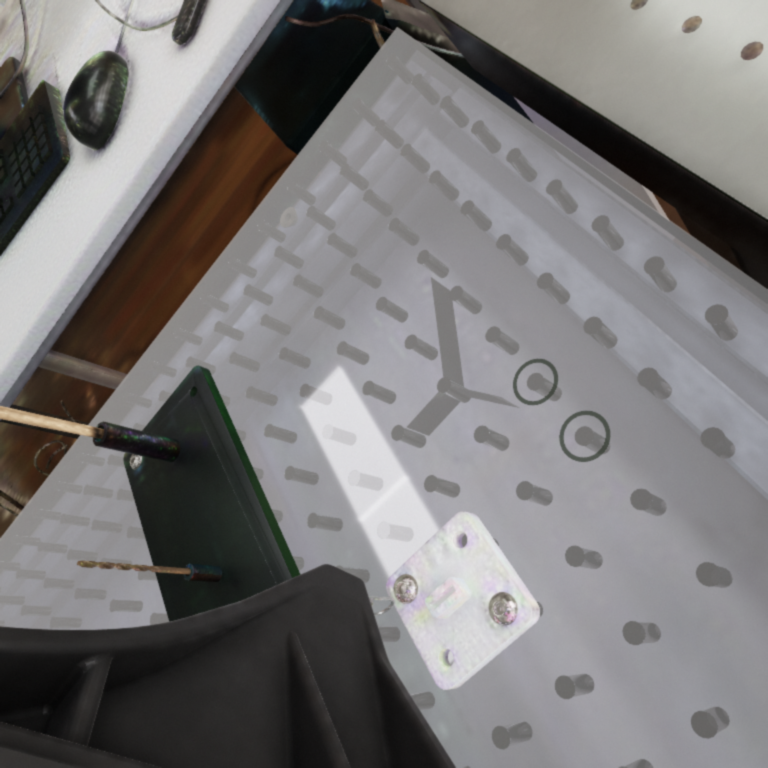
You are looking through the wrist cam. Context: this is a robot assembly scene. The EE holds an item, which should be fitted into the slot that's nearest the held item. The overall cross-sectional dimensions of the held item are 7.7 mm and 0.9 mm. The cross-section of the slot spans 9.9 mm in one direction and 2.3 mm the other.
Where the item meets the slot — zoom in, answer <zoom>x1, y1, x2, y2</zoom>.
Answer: <zoom>350, 530, 490, 670</zoom>
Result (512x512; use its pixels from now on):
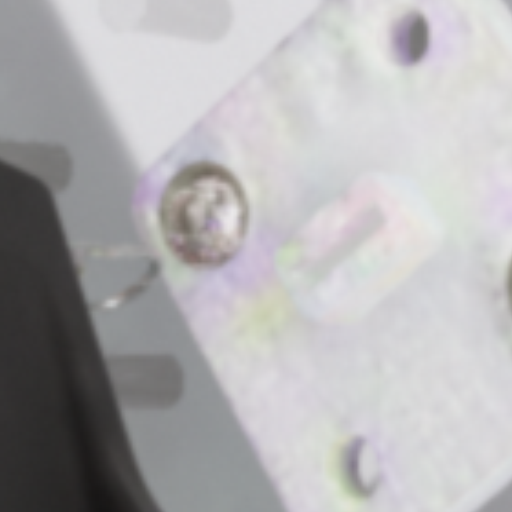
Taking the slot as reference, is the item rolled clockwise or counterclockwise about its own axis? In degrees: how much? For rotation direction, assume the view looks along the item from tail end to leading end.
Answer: 0 degrees
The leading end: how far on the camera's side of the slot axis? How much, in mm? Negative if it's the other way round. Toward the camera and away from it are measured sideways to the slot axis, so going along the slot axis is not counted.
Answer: 2.2
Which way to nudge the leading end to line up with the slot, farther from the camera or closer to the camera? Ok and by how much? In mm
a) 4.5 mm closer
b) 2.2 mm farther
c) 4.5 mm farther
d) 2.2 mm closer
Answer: b
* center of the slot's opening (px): [337, 246]
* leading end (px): [151, 282]
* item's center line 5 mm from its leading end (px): [103, 280]
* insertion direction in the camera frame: [0.61, 0.27, 0.75]
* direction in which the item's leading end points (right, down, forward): [0.68, 0.26, 0.68]
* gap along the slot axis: 28.5 mm
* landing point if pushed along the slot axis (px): [360, 289]
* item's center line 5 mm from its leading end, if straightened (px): [109, 280]
